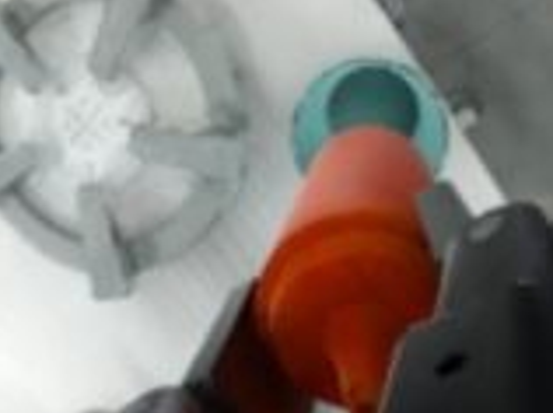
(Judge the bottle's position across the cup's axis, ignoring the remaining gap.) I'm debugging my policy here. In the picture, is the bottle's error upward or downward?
Downward
